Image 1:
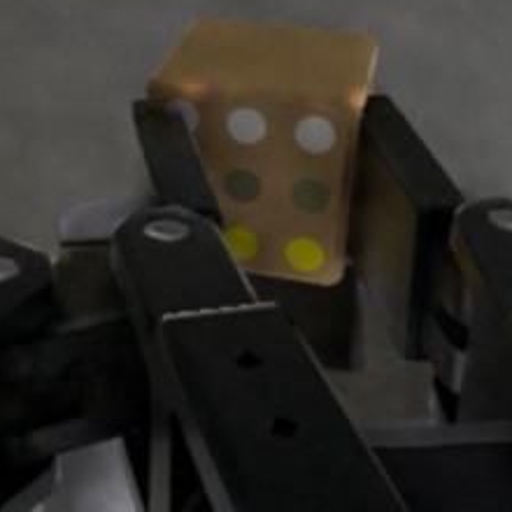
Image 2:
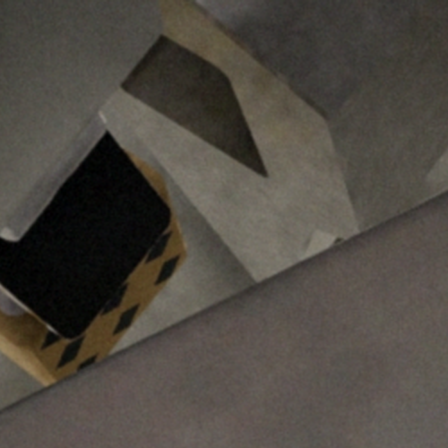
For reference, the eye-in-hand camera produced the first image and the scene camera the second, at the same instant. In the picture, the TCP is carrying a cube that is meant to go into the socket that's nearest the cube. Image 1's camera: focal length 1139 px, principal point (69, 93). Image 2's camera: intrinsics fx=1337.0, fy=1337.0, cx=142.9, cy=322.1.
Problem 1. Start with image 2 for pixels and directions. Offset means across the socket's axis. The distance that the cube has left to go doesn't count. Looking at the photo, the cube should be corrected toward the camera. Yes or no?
No
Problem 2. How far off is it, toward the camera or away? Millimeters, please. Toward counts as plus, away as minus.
+2.9 mm
